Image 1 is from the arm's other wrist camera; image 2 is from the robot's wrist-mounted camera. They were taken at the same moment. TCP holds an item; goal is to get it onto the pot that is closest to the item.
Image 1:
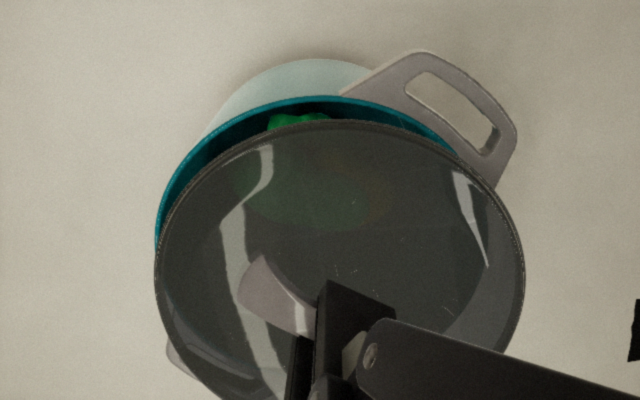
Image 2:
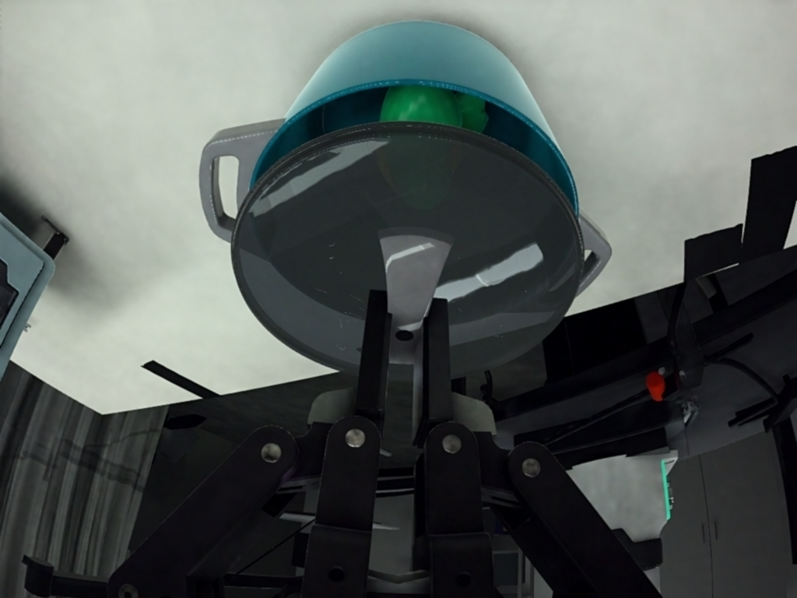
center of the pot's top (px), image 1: [322, 261]
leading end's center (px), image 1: [336, 296]
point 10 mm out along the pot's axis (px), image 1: [323, 278]
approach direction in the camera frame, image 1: [-0.02, -0.44, 0.90]
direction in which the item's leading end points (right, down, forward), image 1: [0.04, -0.40, 0.92]
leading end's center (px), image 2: [406, 285]
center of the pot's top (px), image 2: [411, 239]
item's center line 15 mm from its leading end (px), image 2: [405, 323]
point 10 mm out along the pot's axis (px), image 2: [409, 261]
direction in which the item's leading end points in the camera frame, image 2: [0.04, -0.76, 0.64]
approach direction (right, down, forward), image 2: [0.07, -0.81, 0.59]
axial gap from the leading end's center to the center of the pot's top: 16.2 mm
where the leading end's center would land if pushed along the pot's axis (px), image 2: [408, 248]
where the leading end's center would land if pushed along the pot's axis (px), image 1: [334, 266]
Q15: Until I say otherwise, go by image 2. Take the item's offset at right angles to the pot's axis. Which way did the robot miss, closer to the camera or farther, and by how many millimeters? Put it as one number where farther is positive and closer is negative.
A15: +4.7 mm
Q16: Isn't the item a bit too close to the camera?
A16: No
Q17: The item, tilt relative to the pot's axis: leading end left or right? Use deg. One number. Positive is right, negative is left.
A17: -1
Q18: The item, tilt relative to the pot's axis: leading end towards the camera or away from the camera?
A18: away
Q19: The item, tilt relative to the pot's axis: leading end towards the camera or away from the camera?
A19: away
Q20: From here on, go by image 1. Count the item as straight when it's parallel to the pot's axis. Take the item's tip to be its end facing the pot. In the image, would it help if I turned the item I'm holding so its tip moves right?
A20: No
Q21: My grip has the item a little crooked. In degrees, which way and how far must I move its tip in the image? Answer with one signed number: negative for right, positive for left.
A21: 3°
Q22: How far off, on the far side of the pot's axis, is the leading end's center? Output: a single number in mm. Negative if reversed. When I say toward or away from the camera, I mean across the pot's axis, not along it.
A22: +2.6
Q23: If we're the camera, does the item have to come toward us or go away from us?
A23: toward us
